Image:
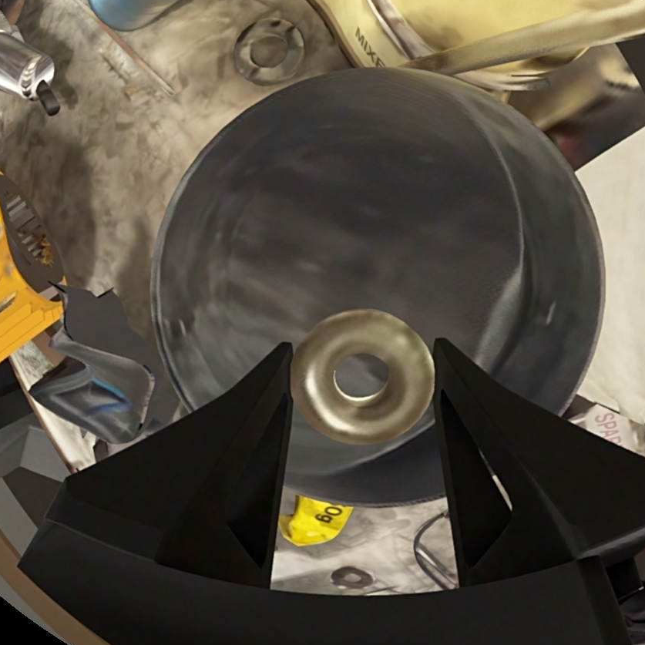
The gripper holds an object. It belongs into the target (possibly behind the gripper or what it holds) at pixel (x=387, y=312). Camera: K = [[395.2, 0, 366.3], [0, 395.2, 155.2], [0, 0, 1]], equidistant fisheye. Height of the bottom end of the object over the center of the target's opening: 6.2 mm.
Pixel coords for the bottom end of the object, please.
[362, 372]
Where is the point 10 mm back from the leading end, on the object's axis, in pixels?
[362, 380]
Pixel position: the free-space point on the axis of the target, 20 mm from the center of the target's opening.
[394, 328]
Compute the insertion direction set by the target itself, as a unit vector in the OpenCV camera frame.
[-0.03, 0.17, 0.98]
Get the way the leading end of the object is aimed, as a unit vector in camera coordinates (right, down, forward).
[-0.02, 0.32, 0.95]
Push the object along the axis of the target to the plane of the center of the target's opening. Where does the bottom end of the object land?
[361, 365]
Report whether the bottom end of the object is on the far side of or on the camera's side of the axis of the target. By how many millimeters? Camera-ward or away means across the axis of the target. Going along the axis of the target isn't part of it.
16.1 mm to the far side
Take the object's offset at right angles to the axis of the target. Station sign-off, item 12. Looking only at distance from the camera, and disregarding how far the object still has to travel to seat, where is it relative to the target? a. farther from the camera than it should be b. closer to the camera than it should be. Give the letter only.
a
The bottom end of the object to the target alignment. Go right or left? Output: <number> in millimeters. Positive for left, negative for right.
-10.9
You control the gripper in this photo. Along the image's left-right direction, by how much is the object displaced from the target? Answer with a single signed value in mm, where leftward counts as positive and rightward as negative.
+10.9 mm
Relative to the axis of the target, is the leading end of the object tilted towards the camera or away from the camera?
Away
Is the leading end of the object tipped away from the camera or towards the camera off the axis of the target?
Away
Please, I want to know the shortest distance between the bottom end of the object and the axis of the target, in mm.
19.5
